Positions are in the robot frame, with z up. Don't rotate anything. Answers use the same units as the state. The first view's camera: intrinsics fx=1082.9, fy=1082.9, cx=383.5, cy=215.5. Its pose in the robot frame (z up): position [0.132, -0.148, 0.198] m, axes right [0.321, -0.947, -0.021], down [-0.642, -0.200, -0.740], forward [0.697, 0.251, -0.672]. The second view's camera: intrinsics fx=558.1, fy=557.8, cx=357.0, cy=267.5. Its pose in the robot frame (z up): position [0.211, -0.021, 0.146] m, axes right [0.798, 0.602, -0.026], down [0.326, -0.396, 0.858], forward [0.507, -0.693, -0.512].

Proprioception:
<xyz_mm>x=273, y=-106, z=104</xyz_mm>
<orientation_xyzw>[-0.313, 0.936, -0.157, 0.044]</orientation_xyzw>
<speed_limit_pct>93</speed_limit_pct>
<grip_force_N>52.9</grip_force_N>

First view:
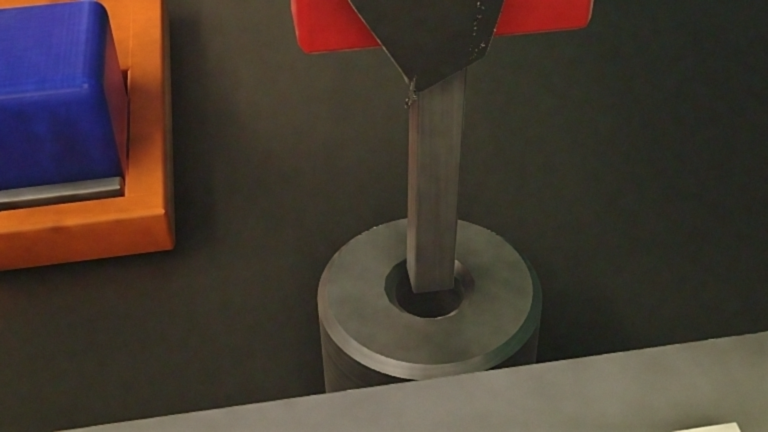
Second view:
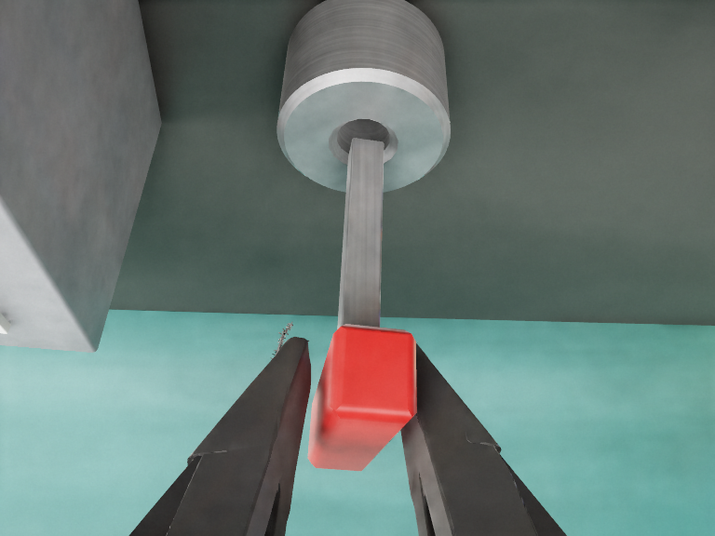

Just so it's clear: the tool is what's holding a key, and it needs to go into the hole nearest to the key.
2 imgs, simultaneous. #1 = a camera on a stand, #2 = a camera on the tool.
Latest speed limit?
93%

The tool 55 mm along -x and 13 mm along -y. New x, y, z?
x=218, y=-119, z=104

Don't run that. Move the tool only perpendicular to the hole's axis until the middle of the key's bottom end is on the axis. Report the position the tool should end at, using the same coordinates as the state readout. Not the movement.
x=272, y=-106, z=104
